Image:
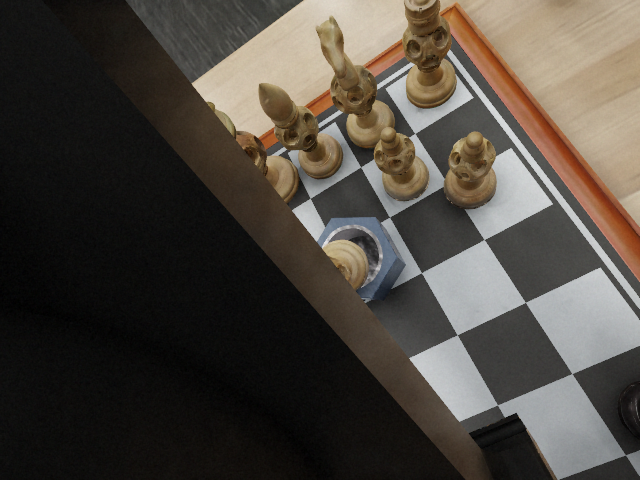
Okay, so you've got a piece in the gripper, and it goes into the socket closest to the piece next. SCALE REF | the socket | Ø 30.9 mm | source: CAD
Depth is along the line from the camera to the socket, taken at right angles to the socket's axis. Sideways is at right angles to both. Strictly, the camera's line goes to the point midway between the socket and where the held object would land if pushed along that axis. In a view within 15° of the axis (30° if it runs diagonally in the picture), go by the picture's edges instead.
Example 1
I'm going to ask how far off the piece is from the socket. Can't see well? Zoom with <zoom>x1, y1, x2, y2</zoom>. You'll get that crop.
<zoom>290, 210, 450, 370</zoom>
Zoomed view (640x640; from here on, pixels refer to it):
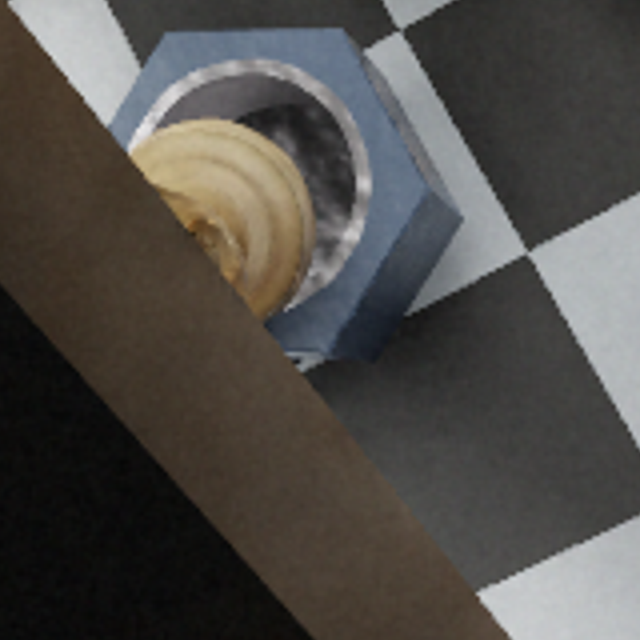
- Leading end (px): (209, 227)
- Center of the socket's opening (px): (243, 186)
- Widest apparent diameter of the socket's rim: 228 px
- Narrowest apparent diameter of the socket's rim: 218 px
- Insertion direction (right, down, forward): [0.34, 0.18, 0.92]
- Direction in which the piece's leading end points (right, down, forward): [0.23, -0.07, 0.97]
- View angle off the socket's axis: 17.5°
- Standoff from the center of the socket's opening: 5.1 mm
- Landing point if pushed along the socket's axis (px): (220, 231)
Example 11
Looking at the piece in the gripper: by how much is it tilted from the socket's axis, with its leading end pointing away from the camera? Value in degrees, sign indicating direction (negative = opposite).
12.2
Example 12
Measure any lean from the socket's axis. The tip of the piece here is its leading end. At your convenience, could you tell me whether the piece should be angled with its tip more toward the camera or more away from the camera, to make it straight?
Toward
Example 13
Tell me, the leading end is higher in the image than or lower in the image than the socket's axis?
Lower
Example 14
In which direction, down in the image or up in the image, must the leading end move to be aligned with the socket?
Up
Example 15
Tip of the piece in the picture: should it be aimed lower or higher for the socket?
lower
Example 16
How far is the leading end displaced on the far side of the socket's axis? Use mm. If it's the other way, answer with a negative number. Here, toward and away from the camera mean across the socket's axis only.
0.3
